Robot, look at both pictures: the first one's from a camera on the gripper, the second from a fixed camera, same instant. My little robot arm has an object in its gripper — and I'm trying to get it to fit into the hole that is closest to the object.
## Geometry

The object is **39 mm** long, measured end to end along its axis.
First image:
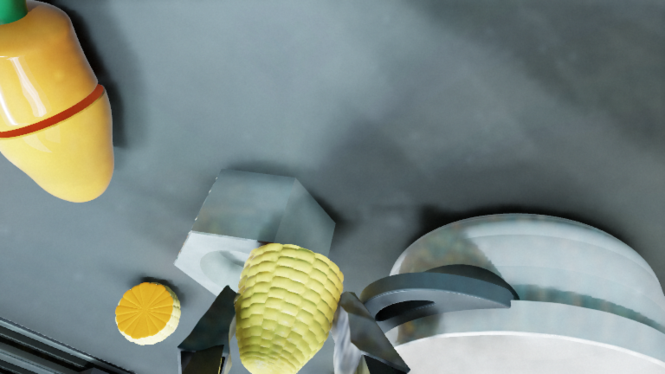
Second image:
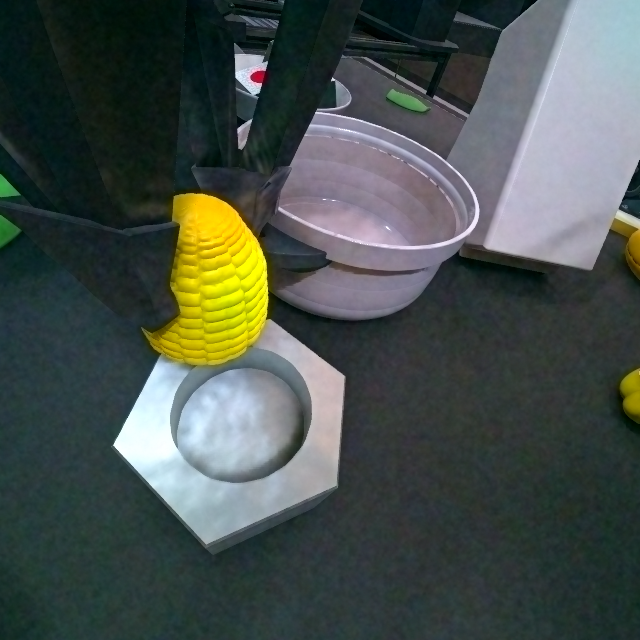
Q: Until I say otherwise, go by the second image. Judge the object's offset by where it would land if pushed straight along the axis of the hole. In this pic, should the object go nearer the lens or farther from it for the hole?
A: Nearer
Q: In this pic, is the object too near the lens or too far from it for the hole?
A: Too far
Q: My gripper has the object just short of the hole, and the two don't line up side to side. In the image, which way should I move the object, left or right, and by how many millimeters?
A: Right, 9.6 mm
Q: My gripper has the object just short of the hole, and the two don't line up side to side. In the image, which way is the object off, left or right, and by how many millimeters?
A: Left, 9.6 mm
